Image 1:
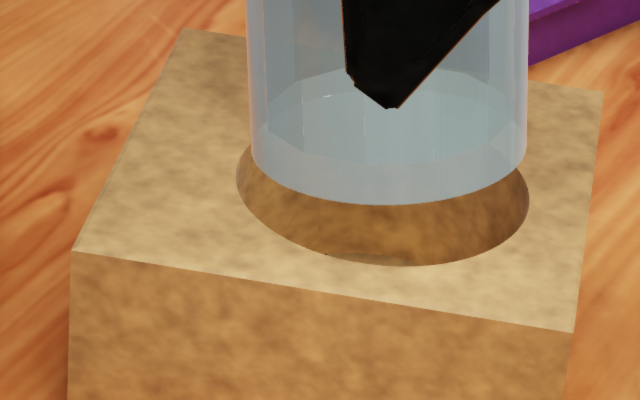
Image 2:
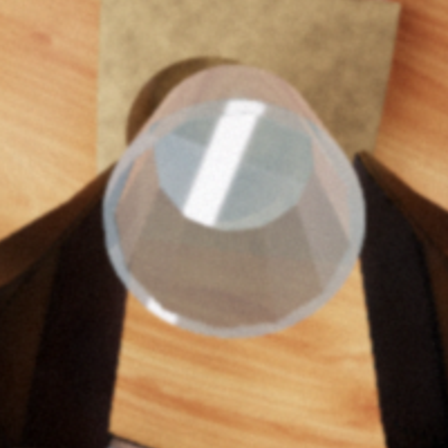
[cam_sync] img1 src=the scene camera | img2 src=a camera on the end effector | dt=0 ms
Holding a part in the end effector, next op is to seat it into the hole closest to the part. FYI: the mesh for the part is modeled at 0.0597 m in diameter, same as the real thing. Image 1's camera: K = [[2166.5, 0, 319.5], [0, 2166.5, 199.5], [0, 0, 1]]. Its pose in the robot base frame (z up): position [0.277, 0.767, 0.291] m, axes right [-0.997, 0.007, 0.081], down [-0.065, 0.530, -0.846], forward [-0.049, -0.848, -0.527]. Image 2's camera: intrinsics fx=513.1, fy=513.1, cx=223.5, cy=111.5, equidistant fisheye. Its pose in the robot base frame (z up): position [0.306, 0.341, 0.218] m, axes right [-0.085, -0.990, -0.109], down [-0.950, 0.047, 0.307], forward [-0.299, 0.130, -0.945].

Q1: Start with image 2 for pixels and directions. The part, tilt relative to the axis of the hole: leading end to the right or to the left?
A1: left
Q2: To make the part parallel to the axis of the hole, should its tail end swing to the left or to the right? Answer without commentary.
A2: left
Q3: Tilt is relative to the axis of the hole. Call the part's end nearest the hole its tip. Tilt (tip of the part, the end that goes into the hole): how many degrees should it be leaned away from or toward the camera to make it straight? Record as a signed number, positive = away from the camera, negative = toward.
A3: -8°
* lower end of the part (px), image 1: x=388, y=144
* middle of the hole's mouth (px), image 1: x=382, y=184
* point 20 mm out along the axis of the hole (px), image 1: x=391, y=103
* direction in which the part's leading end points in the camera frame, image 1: [0.03, 0.90, 0.44]
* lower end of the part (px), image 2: x=234, y=151
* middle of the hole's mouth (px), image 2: x=211, y=144
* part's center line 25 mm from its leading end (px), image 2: x=234, y=174
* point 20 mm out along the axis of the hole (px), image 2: x=203, y=166
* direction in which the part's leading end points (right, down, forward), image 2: [0.02, -0.20, 0.98]
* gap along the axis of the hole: 0.0050 m
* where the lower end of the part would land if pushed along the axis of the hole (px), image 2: x=235, y=145
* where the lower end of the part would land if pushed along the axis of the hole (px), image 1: x=386, y=164
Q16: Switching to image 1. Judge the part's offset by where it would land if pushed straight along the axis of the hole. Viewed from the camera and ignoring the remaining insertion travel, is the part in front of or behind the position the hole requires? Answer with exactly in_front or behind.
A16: behind
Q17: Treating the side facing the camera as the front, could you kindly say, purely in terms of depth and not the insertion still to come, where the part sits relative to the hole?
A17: Behind it
